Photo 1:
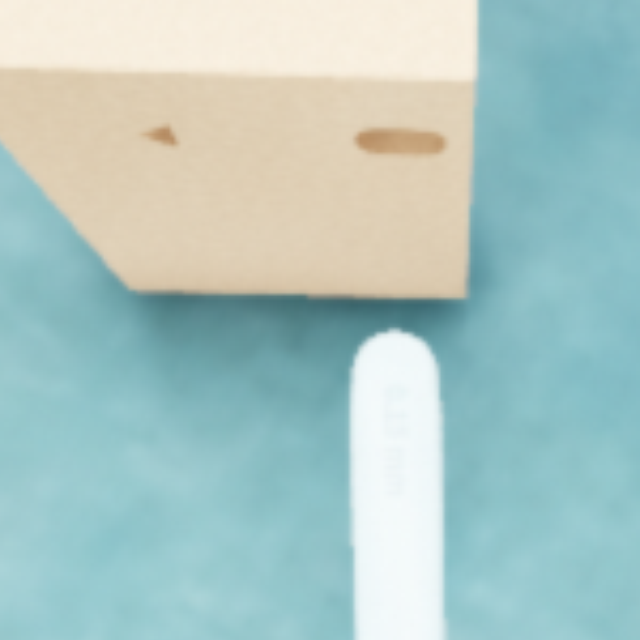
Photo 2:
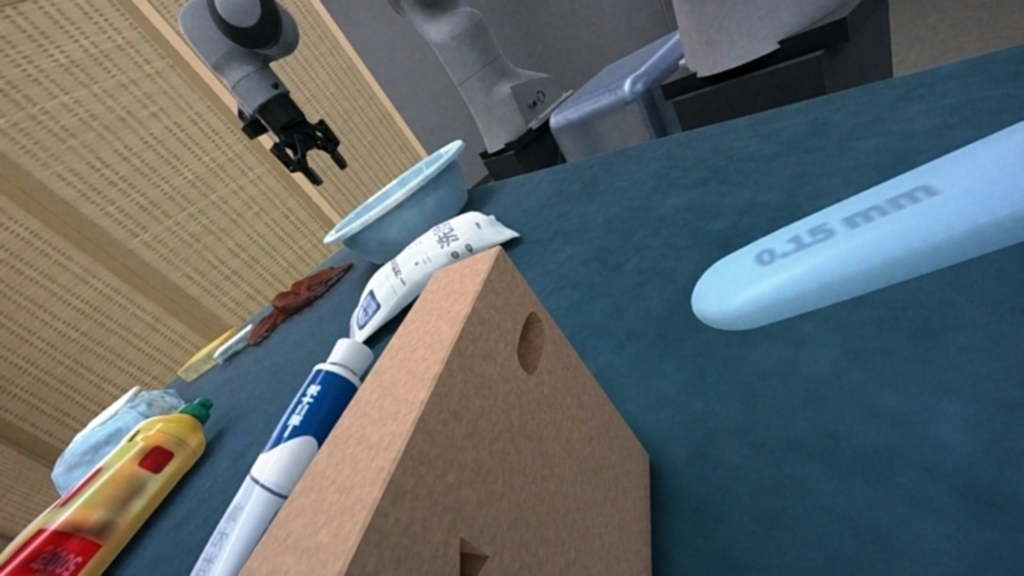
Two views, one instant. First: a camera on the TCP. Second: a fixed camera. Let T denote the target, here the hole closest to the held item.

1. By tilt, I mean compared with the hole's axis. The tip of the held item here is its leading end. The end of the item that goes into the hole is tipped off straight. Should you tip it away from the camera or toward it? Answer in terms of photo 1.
toward
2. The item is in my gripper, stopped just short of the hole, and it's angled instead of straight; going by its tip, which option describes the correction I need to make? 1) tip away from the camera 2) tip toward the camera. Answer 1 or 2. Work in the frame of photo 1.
2
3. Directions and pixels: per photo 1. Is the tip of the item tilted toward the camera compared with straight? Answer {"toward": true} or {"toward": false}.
{"toward": false}
